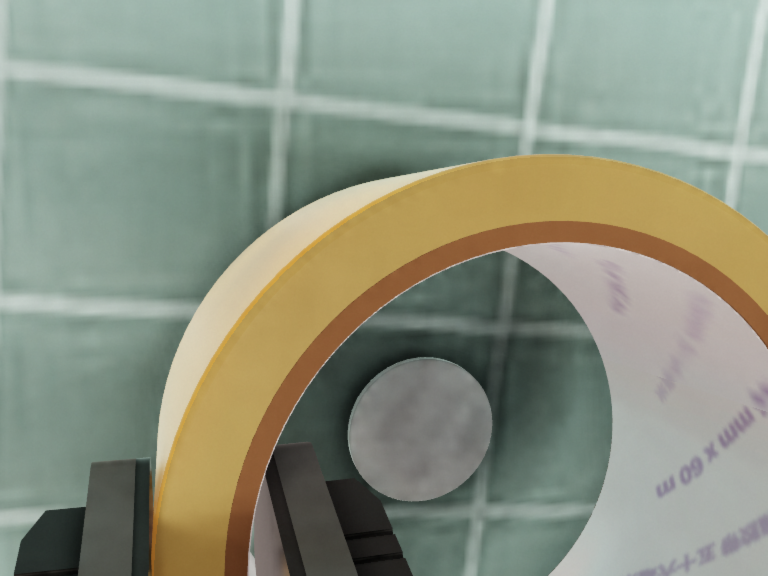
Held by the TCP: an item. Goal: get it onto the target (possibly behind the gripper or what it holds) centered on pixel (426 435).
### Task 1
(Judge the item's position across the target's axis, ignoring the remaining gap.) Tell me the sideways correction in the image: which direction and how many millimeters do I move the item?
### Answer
Right, 2 mm

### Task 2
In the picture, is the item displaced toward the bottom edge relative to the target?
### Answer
No

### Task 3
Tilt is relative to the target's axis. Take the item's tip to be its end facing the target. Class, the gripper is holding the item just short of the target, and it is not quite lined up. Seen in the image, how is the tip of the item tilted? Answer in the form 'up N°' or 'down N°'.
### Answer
down 6.6°
